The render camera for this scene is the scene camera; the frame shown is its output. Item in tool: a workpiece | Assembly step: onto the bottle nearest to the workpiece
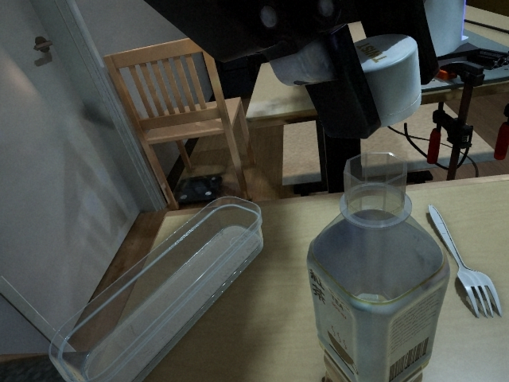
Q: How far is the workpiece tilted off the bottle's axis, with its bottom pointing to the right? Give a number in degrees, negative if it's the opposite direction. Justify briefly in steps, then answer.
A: Bottom at (376, 105)
20 mm back along its center line: (371, 56)
If it were straight, that would be at (377, 52)
The difference has a component of 6.2 px to the left
At about 3.0 px/mm, that's 6.2 / 3.0 = 2.1 mm
Its top leans asin(2.1 / 20) = 6° that way, so its bottom points to the right
=> 6
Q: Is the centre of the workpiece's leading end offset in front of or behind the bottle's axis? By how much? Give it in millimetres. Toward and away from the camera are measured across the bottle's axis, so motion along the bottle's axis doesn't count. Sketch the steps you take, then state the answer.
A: Bottom at (376, 105), bottle at (374, 166)
Gap along the axis ≈ 24.9 mm
Pushed straight on, it lands at (375, 159)
Its miss has a component of 7.5 px away from the viewer
Scale that way ≈ 1.23 px/mm
Offset = 7.5 / 1.23 = 6.1 mm
=> behind, 6.1 mm
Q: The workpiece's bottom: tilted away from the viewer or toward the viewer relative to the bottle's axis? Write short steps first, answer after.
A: Bottom at (376, 105)
20 mm back along its center line: (371, 56)
If it were straight, that would be at (377, 52)
The difference has a component of 2.2 px toward the viewer
At about 0.79 px/mm, that's 2.2 / 0.79 = 2.8 mm
Its top leans asin(2.8 / 20) = 8° that way, so its bottom points away from the viewer
=> away
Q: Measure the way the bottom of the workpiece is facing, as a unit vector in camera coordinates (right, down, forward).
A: [0.33, 0.71, 0.63]
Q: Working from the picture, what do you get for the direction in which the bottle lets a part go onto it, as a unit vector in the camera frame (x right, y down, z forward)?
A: [0.20, 0.80, 0.57]
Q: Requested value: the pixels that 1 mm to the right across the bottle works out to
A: 2.5
